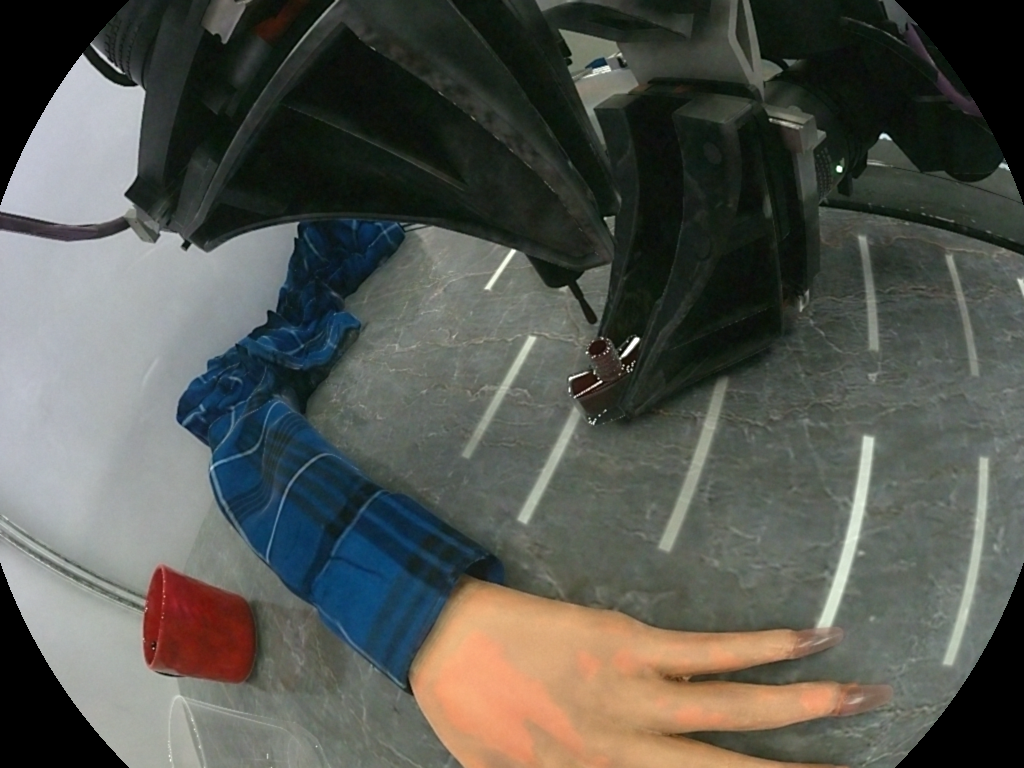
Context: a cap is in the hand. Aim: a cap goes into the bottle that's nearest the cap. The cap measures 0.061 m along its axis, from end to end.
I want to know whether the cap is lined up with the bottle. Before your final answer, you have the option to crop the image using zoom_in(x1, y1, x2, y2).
zoom_in(540, 280, 690, 430)
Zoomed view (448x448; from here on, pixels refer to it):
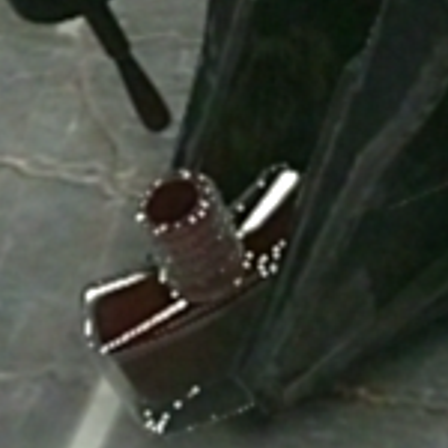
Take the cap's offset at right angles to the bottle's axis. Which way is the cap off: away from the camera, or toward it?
toward
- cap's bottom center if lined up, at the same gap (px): (132, 130)
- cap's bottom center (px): (159, 124)
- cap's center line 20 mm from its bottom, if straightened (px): (95, 5)
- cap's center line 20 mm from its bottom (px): (92, 7)
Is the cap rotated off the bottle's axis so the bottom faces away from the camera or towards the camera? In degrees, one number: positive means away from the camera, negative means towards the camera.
0
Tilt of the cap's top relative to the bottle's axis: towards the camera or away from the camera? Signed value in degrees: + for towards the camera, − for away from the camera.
0
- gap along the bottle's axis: 14 mm
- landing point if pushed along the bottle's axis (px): (197, 196)
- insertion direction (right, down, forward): [0.49, 0.52, 0.70]
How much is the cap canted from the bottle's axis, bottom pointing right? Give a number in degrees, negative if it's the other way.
+1
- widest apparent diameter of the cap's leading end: 32 px
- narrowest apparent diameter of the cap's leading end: 22 px
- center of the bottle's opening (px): (171, 201)
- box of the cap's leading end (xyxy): [144, 112, 175, 137]
